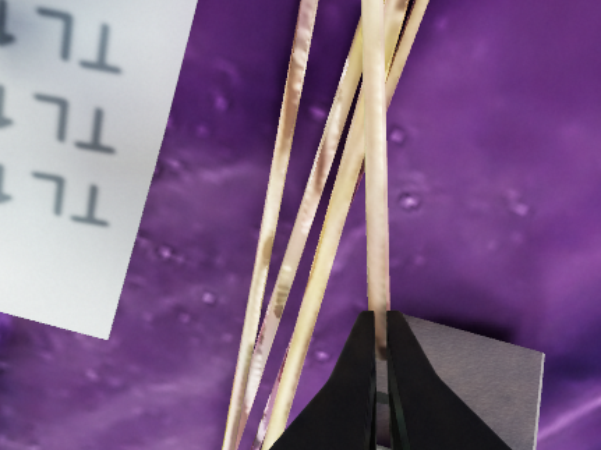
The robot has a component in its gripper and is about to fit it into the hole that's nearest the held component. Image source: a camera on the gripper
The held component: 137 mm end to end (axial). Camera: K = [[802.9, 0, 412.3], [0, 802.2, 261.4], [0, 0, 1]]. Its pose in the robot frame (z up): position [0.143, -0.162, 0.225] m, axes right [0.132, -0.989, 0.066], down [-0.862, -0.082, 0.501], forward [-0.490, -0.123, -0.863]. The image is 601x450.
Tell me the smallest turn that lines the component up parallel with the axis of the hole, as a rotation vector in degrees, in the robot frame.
[0, 5, -11]

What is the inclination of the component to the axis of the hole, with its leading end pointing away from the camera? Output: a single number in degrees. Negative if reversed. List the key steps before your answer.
If it were straight, the component would be seen about 54° from end-on
It's seen about 48° from end-on
Its rear end leans 54 - 48 = 6° closer to the camera, so its leading end points farther from the camera
Final answer: 6

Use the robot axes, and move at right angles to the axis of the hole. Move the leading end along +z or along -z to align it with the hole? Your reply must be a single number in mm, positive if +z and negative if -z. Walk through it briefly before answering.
Move right ≈ 2.2 mm, along [-0.06, -0.98, 0.16]
Move farther from the camera ≈ 0.0 mm, along [-0.01, -0.16, -0.99]
z: 2.2 × 0.16 + 0.0 × -0.99 = 0.4 mm
Final answer: 0.4

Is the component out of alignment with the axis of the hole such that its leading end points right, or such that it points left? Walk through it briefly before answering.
Leading end at [380, 356]
50 mm back along its center line: [375, 163]
If it were straight, that would be at [422, 157]
The difference has a component of 43.8 px left
At about 5.07 px/mm, that's 43.8 / 5.07 = 8.6 mm
Its rear end leans asin(8.6 / 50) = 10° that way, so its leading end points right
Final answer: Right

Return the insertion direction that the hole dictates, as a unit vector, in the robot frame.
[-1.00, 0.06, 0.00]

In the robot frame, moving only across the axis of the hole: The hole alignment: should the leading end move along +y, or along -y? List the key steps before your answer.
Move right ≈ 2.2 mm, along [-0.06, -0.98, 0.16]
Move farther from the camera ≈ 0.0 mm, along [-0.01, -0.16, -0.99]
y: 2.2 × -0.98 + 0.0 × -0.16 = -2.2 mm
Final answer: -y

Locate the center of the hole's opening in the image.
[380, 397]

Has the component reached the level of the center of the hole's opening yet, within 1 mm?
No

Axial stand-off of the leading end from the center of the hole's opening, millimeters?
11.6 mm

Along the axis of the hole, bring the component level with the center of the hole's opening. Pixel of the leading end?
[371, 395]
